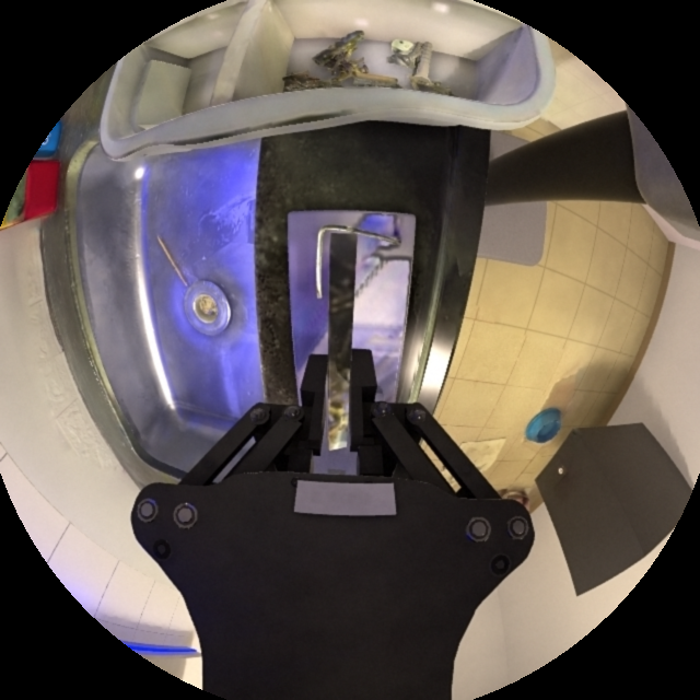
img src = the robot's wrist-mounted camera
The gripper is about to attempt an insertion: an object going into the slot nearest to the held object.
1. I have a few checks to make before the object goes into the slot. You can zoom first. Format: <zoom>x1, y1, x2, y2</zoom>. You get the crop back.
<zoom>290, 380, 420, 510</zoom>
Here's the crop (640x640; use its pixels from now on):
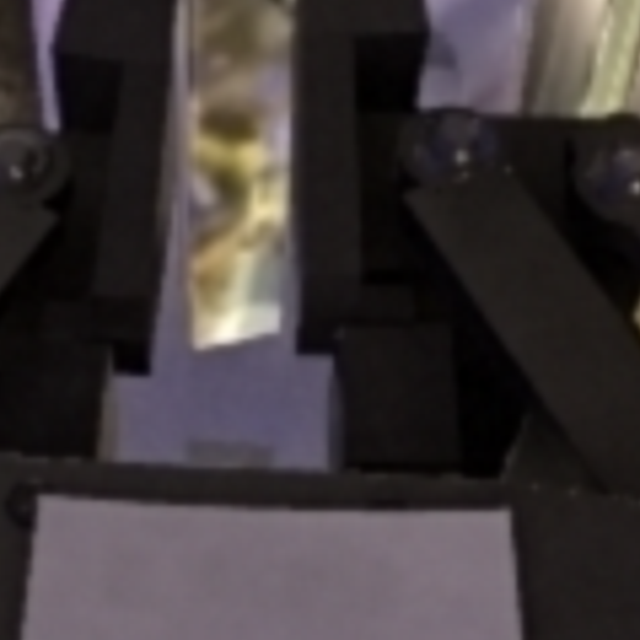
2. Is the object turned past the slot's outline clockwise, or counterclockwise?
counterclockwise
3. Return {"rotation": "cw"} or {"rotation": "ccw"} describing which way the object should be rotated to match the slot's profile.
{"rotation": "cw"}
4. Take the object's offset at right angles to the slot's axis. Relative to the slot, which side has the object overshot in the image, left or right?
Right
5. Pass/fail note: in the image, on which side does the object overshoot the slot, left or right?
Right
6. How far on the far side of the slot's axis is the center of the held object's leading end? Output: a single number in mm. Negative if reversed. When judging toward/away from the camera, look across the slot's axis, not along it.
-6
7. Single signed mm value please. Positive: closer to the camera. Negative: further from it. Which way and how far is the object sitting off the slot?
6
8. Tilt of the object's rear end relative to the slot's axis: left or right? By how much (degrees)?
Right, 2.3 degrees
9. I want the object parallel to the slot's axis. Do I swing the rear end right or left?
Left
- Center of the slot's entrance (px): [229, 453]
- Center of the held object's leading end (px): [235, 336]
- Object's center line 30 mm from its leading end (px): [240, 97]
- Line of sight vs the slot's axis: 35.6 degrees
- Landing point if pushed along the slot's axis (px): [242, 494]
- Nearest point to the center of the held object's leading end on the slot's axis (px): [220, 292]
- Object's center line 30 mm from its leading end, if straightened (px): [225, 97]
